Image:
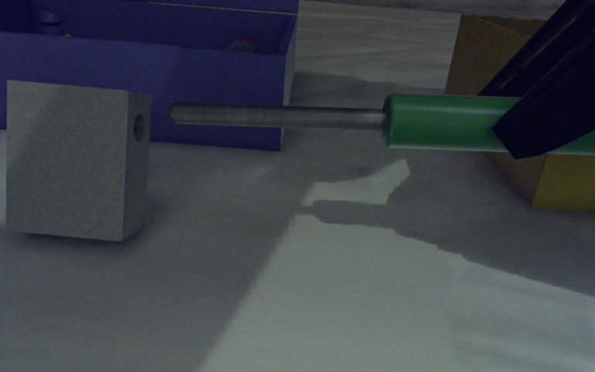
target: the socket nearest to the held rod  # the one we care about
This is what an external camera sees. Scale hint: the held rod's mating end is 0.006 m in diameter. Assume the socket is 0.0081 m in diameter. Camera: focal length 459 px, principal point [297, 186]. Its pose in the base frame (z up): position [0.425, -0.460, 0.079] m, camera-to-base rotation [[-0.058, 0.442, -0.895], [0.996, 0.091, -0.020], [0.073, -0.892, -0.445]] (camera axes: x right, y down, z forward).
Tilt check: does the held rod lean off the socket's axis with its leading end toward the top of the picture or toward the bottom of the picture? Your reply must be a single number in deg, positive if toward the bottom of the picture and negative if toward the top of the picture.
3
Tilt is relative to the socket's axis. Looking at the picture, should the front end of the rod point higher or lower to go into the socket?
higher
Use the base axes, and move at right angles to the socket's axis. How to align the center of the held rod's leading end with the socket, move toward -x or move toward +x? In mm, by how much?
-x, 1 mm
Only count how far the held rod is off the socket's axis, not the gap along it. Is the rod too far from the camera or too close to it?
Too close to the camera, by 2 mm.
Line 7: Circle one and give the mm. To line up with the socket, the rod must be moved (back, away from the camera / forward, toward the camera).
Back, away from the camera, 2 mm
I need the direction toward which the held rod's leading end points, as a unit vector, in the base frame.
[0.01, -1.00, -0.05]
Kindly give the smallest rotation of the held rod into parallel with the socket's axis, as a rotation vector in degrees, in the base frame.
[-3, 0, -1]
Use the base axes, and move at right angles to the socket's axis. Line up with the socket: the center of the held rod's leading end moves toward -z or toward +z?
-z
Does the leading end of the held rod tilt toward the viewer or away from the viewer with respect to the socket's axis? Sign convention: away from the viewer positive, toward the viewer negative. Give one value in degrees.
0
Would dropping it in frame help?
Yes
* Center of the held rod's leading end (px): [169, 112]
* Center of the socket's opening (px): [139, 127]
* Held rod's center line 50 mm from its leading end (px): [348, 118]
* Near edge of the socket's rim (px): [133, 127]
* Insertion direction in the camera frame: [-1.00, -0.09, 0.02]
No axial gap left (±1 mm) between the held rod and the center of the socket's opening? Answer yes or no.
No
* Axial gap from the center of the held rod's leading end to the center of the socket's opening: 9 mm
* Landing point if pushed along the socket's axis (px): [136, 109]
